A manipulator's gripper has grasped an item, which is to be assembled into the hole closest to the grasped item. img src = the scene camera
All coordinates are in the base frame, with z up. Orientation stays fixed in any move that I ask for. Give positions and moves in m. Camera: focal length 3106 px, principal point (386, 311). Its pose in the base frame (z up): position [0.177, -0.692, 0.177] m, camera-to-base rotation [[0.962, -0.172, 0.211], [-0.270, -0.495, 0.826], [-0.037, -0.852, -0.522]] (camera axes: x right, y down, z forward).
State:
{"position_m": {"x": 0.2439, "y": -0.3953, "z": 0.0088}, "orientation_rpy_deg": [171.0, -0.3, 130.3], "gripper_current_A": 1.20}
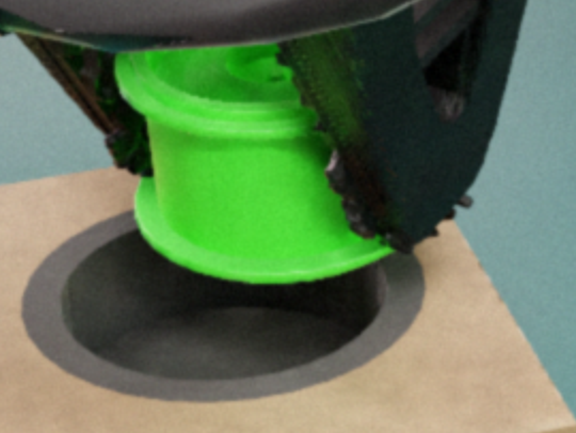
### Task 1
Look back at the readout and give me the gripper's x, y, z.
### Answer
{"x": 0.2439, "y": -0.3953, "z": 0.0088}
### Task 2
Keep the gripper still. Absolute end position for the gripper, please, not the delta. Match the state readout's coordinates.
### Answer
{"x": 0.2439, "y": -0.3953, "z": 0.0088}
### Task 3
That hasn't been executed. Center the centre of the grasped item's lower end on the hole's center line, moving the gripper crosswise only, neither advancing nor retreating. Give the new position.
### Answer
{"x": 0.2345, "y": -0.4008, "z": 0.0088}
